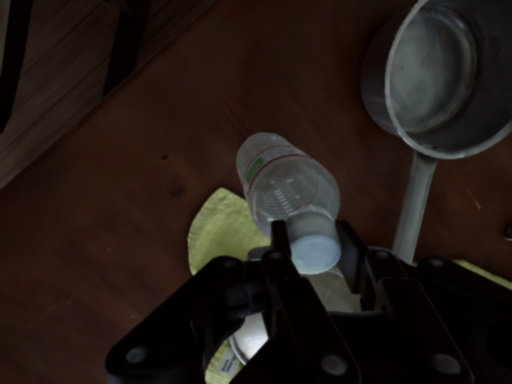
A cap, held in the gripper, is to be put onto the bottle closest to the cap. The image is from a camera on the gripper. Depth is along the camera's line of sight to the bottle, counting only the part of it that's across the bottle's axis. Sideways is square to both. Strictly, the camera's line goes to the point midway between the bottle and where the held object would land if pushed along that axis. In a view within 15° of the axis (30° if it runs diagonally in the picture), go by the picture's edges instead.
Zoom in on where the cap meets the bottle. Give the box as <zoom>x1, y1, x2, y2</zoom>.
<zoom>240, 170, 360, 290</zoom>
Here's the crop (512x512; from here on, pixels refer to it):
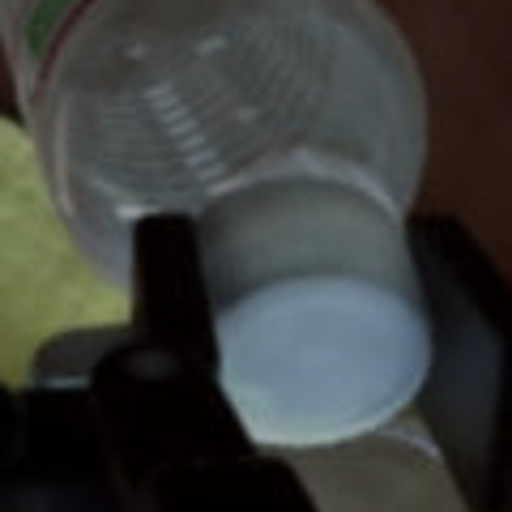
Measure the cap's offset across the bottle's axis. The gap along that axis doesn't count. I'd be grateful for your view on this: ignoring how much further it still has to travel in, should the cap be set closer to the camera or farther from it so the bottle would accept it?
farther
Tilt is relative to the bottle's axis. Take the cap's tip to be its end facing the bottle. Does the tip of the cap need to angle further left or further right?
Further left
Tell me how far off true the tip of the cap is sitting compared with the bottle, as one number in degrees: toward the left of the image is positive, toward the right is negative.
-14.2°
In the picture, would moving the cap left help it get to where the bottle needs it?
No
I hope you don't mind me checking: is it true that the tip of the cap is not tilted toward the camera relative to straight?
No
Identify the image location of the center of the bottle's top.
(325, 263)
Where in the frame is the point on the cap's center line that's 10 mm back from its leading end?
(300, 324)
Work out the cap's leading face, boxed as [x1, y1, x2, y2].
[169, 175, 406, 353]
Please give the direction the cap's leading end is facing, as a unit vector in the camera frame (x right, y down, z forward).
[-0.02, -0.56, 0.83]
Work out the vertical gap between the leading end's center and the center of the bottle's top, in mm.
8
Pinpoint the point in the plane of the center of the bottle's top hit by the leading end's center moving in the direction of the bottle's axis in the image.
(270, 241)
